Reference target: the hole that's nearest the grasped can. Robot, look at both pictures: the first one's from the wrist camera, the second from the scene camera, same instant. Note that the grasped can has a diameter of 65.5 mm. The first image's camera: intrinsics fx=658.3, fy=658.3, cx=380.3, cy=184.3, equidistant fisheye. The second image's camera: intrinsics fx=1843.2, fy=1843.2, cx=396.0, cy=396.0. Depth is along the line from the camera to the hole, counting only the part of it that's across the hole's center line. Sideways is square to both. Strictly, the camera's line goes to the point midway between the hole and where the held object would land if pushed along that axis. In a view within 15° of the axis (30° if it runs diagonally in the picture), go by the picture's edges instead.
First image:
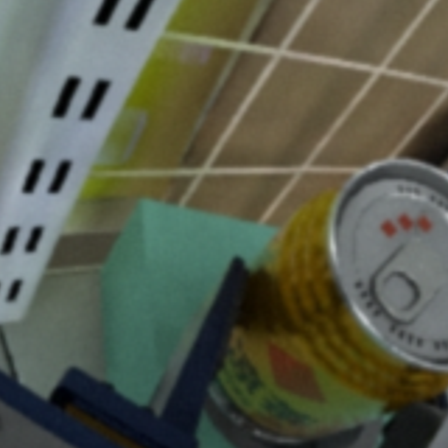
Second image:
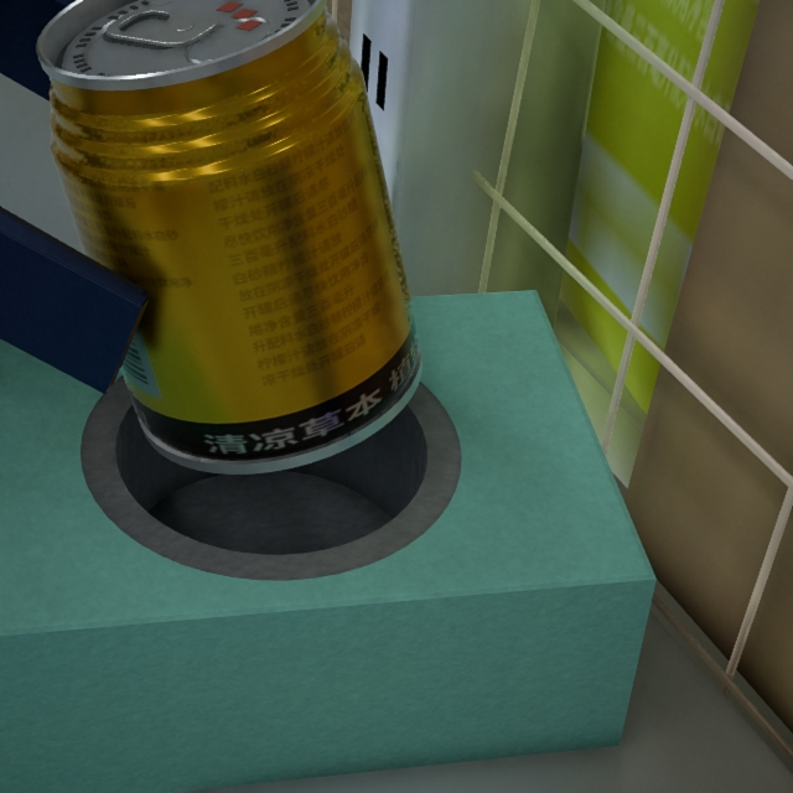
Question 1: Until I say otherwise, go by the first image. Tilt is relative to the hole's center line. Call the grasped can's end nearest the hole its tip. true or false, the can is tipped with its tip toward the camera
false
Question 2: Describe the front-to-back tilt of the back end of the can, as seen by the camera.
Leaning toward the camera
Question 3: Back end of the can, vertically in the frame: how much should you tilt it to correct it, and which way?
5.9°, up
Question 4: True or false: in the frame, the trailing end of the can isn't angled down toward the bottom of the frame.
False
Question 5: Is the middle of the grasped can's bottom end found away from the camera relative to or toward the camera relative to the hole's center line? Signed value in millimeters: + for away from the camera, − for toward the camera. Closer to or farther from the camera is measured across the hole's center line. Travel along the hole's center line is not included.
-5
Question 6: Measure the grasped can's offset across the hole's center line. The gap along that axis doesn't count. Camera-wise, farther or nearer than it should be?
Nearer
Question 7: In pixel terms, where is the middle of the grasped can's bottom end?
(283,355)
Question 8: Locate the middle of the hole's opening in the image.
(291,375)
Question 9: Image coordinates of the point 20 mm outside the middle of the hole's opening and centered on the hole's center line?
(319,350)
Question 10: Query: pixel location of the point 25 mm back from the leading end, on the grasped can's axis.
(314,335)
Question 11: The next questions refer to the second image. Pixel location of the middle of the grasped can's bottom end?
(281,386)
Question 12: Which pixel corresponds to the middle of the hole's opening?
(272,446)
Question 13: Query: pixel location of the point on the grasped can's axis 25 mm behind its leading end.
(255,292)
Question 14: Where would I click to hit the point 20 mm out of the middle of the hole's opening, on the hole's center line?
(275,376)
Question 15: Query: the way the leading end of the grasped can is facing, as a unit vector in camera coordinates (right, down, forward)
[0.19, 0.81, 0.55]
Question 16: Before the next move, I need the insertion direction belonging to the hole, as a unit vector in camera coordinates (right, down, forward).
[-0.07, 0.77, 0.63]
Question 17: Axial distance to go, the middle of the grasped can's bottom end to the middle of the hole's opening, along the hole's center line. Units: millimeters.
10 mm
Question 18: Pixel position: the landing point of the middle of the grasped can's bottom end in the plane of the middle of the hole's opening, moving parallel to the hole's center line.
(279,420)
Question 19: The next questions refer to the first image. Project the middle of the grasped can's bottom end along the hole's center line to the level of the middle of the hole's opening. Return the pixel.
(270,367)
